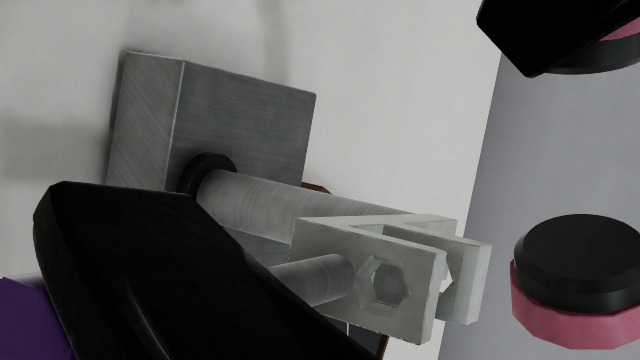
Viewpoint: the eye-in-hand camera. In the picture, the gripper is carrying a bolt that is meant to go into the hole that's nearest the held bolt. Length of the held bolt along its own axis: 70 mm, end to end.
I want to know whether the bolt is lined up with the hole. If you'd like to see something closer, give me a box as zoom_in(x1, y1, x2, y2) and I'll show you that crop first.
zoom_in(250, 140, 450, 340)
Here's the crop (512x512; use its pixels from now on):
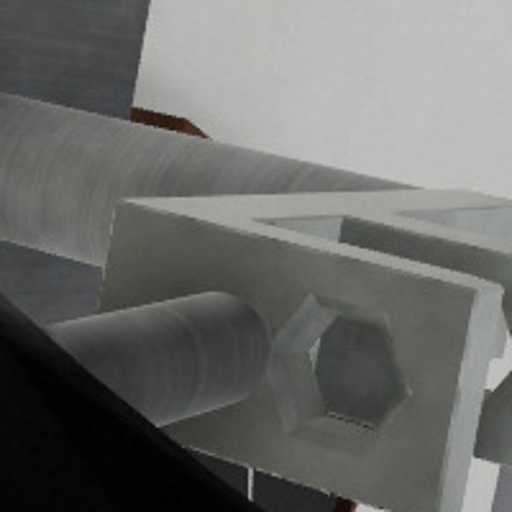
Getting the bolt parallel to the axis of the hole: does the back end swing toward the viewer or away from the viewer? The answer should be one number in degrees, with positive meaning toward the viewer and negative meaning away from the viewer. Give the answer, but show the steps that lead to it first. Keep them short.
Leading end at (238, 343)
10 mm back along its center line: (165, 361)
If it were straight, that would be at (168, 355)
The difference has a component of 3.9 px away from the viewer
At about 12.75 px/mm, that's 3.9 / 12.75 = 0.3 mm
Its back end leans asin(0.3 / 10) = 2° that way, so its leading end points toward the viewer
Answer: +2
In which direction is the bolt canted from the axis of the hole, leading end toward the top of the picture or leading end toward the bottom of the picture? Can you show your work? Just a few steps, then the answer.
Leading end at (238, 343)
10 mm back along its center line: (165, 361)
If it were straight, that would be at (168, 355)
The difference has a component of 5.9 px toward the bottom of the picture
At about 14.94 px/mm, that's 5.9 / 14.94 = 0.4 mm
Its back end leans asin(0.4 / 10) = 2° that way, so its leading end points toward the top of the picture
Answer: up
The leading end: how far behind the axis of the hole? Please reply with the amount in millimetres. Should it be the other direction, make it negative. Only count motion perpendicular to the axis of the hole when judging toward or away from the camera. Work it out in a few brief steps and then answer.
Leading end at (238, 343), hole at (335, 374)
Gap along the axis ≈ 10.4 mm
Pushed straight in, it lands at (302, 331)
Its miss has a component of 24.0 px away from the viewer
Scale that way ≈ 11.76 px/mm
Offset = 24.0 / 11.76 = 2.0 mm
Answer: +2.0
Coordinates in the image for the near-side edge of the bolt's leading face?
(278, 334)
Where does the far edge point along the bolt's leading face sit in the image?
(198, 351)
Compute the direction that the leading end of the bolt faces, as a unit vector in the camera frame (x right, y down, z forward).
[0.51, -0.02, 0.86]
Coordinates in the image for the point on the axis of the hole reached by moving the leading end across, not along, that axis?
(272, 388)
